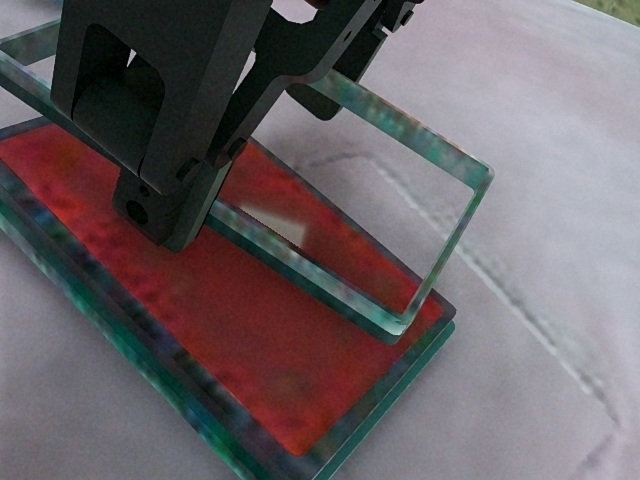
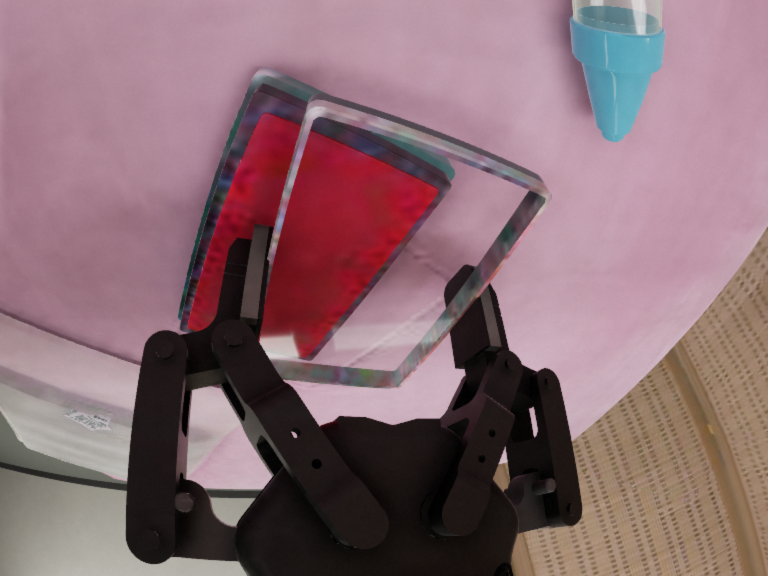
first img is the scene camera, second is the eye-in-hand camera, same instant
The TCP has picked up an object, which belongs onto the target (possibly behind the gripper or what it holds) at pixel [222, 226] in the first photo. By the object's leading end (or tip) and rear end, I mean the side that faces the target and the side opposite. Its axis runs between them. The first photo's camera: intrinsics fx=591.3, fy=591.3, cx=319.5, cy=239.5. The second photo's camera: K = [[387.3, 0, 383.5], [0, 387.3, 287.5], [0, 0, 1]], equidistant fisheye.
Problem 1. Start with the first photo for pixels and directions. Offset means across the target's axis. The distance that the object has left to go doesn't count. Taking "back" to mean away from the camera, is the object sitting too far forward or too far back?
too far back
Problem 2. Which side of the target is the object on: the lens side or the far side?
the far side
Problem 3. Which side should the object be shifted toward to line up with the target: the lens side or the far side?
the lens side
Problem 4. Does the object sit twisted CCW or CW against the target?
It sits twisted 10° CCW.
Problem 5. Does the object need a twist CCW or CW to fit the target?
It needs a 10° twist CW.
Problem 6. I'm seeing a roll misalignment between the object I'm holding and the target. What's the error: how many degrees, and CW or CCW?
10° CCW
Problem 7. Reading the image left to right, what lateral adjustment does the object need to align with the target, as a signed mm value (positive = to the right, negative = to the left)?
-3.6 mm
